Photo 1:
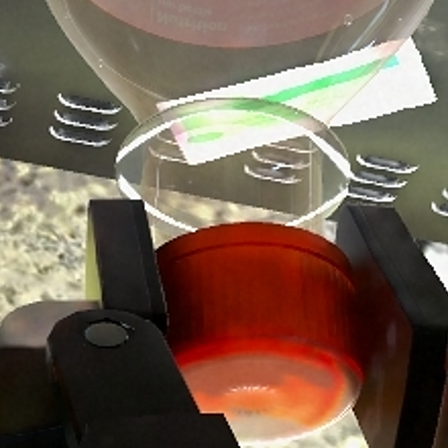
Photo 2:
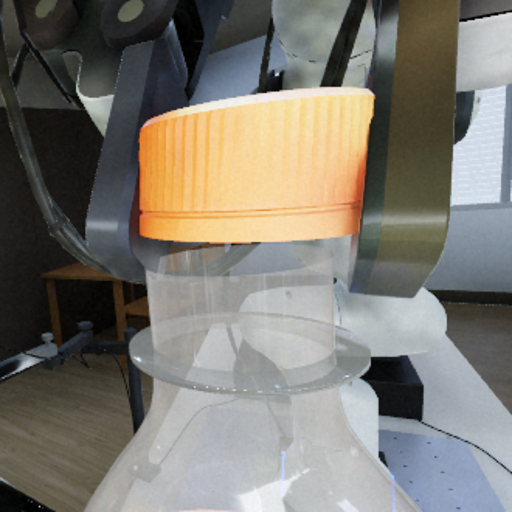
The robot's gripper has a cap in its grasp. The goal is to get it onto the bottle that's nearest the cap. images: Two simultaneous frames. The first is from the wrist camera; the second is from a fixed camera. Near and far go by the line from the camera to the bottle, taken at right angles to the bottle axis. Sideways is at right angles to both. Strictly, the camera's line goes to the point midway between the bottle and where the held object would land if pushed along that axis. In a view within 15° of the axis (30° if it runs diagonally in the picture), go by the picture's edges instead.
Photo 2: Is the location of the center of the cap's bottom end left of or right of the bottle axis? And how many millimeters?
right, 2 mm

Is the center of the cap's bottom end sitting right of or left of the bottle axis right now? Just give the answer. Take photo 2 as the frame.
right

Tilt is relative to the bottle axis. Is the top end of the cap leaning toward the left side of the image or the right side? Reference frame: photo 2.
Right side

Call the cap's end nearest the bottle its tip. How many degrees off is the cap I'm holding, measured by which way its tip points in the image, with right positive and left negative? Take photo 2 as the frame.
-4°

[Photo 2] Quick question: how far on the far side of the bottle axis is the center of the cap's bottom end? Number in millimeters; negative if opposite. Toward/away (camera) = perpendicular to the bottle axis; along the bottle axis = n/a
0
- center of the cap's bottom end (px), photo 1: (241,287)
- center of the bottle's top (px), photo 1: (231,182)
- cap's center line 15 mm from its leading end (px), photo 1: (248,386)
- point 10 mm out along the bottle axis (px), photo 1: (229,241)
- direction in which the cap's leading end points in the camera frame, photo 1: [0.01, -0.83, 0.55]
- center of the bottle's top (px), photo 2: (235,338)
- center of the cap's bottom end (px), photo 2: (241,228)
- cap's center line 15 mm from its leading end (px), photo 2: (245,123)
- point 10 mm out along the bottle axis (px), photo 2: (232,277)
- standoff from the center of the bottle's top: 18 mm
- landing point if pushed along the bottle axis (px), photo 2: (247,339)
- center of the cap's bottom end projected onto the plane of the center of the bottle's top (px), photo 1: (242,182)

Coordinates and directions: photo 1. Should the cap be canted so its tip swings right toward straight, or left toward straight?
Right

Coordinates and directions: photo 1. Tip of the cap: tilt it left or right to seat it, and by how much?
Right by 4°
